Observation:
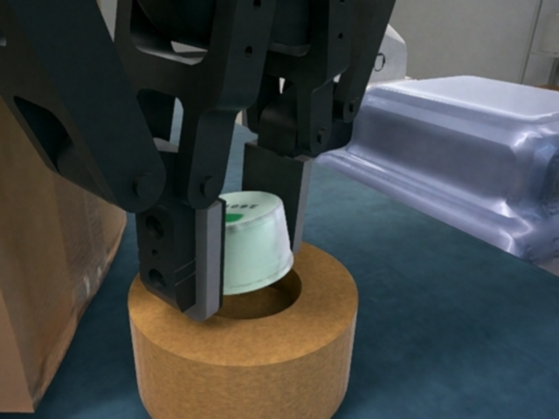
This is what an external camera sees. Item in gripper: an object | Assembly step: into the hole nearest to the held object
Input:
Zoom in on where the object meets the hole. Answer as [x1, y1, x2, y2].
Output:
[130, 150, 350, 370]
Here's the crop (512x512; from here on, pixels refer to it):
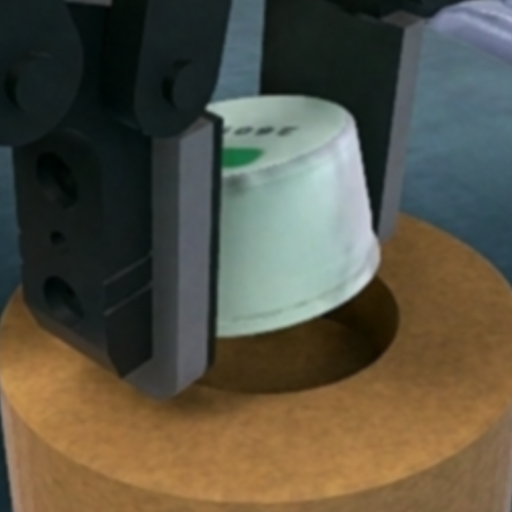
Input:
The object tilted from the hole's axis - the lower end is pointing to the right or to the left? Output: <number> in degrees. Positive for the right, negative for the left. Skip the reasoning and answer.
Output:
9.4
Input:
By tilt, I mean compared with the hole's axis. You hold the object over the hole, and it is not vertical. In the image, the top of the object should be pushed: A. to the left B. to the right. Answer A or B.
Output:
B
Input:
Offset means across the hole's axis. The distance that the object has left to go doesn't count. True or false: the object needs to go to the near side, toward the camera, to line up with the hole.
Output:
False
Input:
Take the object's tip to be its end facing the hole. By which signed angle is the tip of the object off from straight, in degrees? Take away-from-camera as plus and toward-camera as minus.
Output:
-6.0°
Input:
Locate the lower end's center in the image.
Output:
(256,274)
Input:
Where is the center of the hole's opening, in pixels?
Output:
(267,310)
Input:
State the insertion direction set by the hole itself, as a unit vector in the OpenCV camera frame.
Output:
[-0.03, 0.91, 0.42]
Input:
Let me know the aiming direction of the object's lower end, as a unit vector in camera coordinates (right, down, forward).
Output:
[0.14, 0.93, 0.33]
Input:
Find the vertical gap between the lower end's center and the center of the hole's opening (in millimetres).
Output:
7
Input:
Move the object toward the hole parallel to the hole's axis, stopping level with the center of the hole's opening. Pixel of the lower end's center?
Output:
(256,317)
